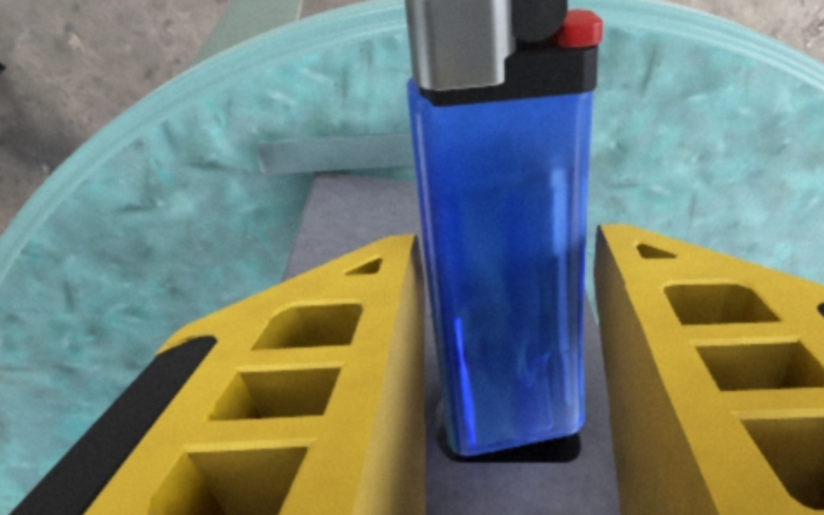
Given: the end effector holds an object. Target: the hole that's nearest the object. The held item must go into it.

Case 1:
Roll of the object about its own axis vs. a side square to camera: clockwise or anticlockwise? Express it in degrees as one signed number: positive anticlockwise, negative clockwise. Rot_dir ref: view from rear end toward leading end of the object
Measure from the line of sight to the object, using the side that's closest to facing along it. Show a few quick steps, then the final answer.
Across its leading end, its midline runs from (446, 432) to (580, 411)
Square to the camera, that would run from (446, 422) to (583, 420)
So it's rolled about 10° anticlockwise
So: 10
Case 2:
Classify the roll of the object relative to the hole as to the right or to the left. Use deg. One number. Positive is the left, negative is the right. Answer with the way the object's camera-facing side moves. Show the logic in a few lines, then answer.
Across its leading end, its midline runs from (446, 432) to (580, 411)
Matched to the hole, that would run from (446, 428) to (581, 414)
So it's rolled about 3° to the right
So: -3
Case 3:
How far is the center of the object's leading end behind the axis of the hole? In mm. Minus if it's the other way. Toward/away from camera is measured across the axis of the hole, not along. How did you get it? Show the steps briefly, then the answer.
Leading end at (514, 421), hole at (508, 430)
Gap along the axis ≈ 5.0 mm
Pushed straight in, it lands at (509, 439)
Its miss has a component of 8.5 px toward the viewer
Scale that way ≈ 4.6 px/mm
Offset = 8.5 / 4.6 = 1.8 mm
So: -1.8
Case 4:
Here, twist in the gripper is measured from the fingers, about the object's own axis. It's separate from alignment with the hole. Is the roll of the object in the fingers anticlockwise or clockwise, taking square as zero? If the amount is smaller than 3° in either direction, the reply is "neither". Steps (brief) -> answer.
Across its leading end, its midline runs from (446, 432) to (580, 411)
Square in the fingers, that would run from (446, 424) to (582, 419)
So it's rolled about 8° anticlockwise
So: anticlockwise
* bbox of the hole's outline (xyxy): [435, 397, 580, 462]
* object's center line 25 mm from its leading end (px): (511, 317)
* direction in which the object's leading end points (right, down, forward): [0.04, 0.90, 0.44]
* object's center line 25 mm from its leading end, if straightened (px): (544, 319)
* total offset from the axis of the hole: 1.9 mm
